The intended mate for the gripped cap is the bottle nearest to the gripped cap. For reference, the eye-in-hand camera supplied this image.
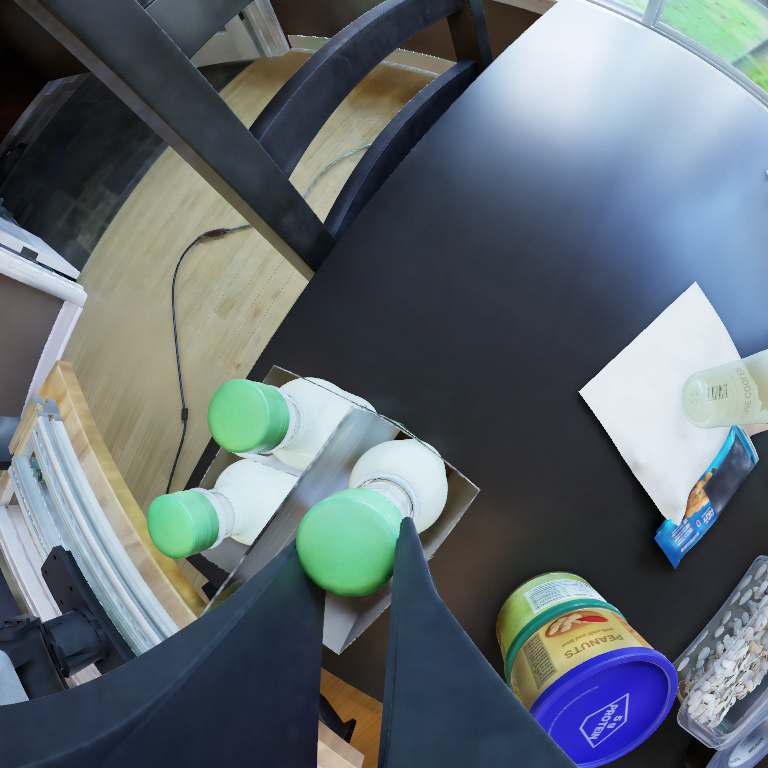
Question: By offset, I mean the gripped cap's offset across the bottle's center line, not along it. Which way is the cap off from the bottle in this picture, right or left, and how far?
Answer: Left, 1.1 mm
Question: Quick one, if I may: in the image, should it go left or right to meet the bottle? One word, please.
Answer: right
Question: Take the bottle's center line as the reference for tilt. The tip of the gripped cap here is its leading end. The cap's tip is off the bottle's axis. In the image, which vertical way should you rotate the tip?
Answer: Up
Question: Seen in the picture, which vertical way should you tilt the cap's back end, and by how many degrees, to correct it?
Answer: Down, 2°
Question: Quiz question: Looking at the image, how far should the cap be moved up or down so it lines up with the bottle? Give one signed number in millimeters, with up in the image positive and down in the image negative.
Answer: +1.1 mm
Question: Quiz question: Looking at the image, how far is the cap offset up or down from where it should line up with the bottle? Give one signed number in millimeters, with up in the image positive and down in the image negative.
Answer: -1.1 mm
